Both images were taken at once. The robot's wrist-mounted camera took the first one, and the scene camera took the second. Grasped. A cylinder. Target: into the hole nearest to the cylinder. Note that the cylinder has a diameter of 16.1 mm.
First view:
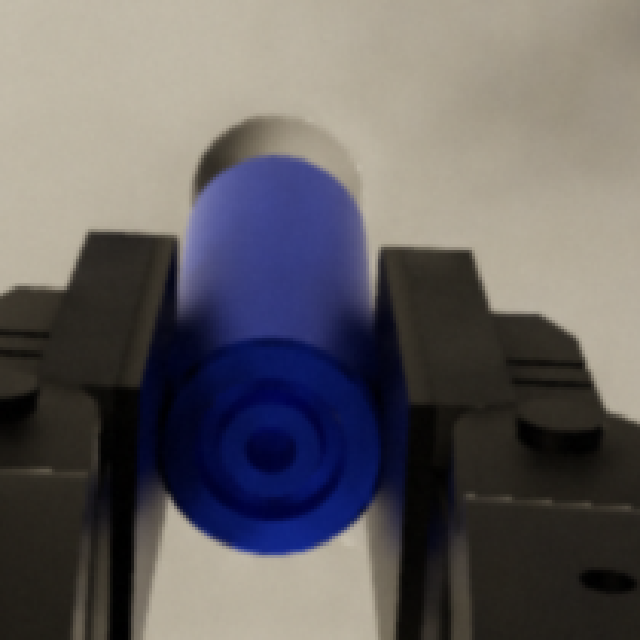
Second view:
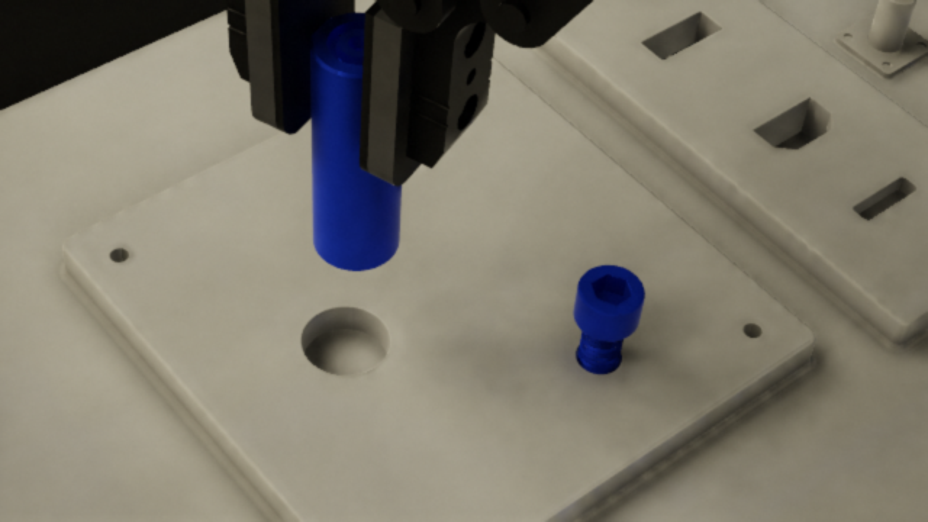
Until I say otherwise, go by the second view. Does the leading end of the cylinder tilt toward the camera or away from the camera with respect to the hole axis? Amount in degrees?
1 deg away
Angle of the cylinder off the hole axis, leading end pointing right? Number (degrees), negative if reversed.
+1
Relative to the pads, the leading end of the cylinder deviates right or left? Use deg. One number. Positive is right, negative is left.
0
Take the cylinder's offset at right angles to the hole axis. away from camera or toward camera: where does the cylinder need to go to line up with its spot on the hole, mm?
toward camera, 2.6 mm
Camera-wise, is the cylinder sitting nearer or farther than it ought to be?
farther
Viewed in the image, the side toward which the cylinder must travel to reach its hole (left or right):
Left
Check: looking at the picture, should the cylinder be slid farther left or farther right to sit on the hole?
Farther left
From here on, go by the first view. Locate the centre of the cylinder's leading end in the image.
[275, 240]
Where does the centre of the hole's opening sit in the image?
[278, 198]
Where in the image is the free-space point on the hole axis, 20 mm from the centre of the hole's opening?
[276, 253]
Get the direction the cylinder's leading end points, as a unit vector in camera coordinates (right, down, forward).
[0.08, -0.23, 0.97]
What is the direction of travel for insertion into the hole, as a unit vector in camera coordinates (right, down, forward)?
[0.08, -0.21, 0.97]
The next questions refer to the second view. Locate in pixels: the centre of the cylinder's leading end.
[356, 239]
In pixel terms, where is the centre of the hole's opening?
[346, 340]
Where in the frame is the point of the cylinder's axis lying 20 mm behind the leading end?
[357, 165]
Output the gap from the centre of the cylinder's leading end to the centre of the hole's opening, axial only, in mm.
26.2
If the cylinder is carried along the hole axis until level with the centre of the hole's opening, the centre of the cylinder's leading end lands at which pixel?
[353, 330]
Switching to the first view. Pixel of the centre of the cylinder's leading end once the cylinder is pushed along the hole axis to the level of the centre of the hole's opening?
[277, 170]
